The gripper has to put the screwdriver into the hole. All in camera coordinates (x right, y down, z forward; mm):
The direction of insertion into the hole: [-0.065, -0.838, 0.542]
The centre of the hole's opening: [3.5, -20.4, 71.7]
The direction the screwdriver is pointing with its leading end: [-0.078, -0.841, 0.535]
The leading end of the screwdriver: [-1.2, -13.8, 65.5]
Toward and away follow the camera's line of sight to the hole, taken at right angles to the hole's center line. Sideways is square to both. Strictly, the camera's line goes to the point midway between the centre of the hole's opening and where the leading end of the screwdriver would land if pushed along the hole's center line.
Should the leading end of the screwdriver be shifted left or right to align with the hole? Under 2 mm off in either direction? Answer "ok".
Right

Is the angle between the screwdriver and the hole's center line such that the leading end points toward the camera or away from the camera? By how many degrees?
0°

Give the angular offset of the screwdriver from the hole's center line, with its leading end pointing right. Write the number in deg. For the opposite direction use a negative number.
-1

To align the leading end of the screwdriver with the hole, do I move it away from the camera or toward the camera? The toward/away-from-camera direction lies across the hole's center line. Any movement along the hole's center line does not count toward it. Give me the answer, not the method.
Away
